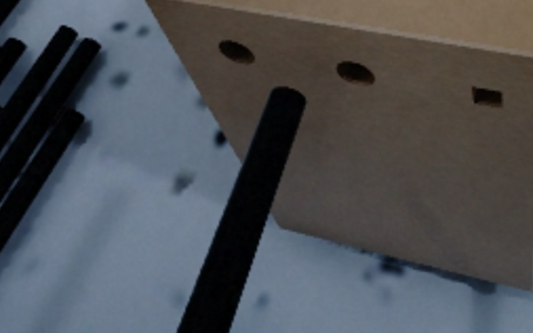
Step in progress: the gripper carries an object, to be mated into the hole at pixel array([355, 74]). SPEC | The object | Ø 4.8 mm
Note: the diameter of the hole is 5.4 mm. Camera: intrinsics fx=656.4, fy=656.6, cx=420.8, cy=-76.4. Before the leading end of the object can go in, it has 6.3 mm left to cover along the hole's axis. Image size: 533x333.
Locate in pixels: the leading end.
(287, 98)
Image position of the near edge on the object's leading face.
(291, 88)
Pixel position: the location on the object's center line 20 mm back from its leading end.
(230, 258)
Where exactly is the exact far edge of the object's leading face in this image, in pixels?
(284, 108)
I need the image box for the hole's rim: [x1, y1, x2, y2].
[335, 61, 375, 85]
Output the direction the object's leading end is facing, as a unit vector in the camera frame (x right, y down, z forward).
[0.15, -0.63, 0.77]
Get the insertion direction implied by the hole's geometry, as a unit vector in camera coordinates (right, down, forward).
[0.26, -0.68, 0.69]
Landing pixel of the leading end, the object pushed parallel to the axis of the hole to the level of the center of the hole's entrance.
(306, 58)
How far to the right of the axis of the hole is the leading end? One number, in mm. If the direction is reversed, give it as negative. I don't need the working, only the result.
-6.8
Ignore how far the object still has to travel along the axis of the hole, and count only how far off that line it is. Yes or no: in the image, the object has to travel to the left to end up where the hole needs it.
No
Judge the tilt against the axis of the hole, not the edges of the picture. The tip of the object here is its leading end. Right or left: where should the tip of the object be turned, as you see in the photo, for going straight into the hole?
right
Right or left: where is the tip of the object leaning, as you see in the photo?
left
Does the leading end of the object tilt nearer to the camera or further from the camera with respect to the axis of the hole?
further
